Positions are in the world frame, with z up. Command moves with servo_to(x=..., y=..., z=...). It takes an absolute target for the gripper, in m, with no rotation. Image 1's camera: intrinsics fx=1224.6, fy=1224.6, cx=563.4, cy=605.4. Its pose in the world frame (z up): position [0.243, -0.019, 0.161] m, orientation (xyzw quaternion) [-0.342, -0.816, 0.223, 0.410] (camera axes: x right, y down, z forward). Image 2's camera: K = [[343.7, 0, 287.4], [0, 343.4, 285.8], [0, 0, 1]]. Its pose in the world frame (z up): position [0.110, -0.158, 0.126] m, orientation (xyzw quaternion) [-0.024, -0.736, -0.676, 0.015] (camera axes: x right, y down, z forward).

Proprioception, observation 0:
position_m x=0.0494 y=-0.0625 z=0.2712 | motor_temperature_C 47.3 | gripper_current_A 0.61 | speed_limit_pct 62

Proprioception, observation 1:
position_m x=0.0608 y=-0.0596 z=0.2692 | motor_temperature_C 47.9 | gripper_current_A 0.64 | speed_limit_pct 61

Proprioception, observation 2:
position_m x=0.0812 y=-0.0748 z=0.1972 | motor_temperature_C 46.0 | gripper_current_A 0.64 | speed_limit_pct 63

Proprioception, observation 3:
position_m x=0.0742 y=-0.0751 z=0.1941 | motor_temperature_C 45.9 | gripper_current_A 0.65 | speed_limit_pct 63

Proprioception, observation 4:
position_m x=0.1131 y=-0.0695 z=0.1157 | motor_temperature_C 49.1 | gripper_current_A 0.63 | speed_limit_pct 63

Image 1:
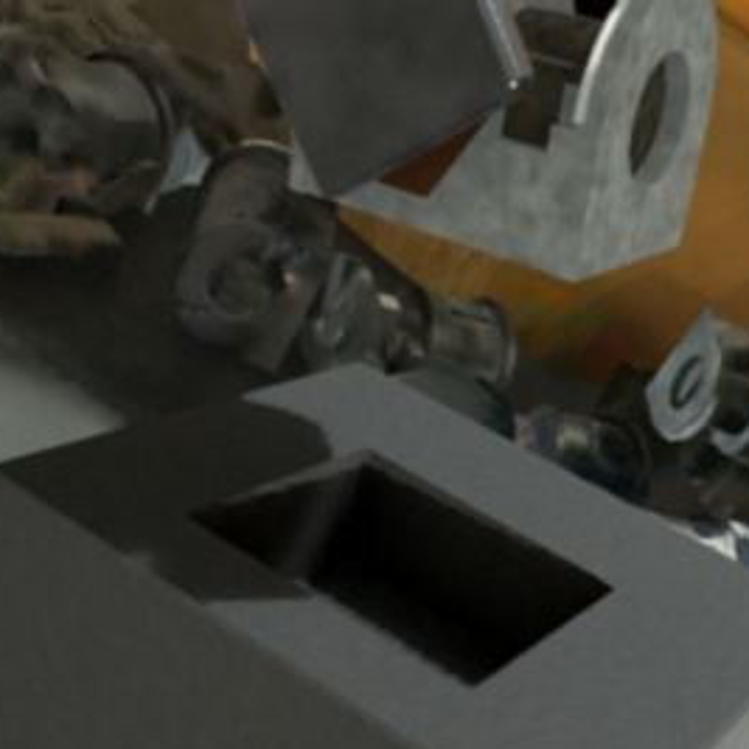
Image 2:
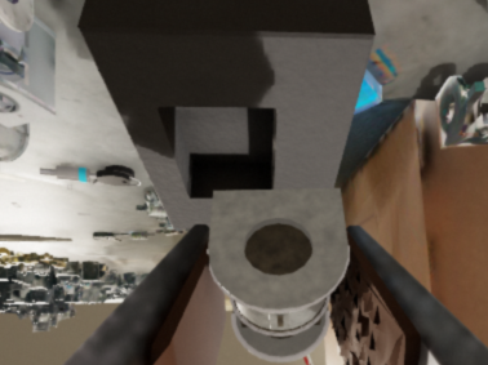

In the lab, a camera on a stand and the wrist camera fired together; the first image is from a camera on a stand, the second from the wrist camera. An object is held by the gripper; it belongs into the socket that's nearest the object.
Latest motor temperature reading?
49.1 C

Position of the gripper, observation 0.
x=0.0494 y=-0.0625 z=0.2712

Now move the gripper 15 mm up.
servo_to(x=0.1131, y=-0.0695, z=0.1307)
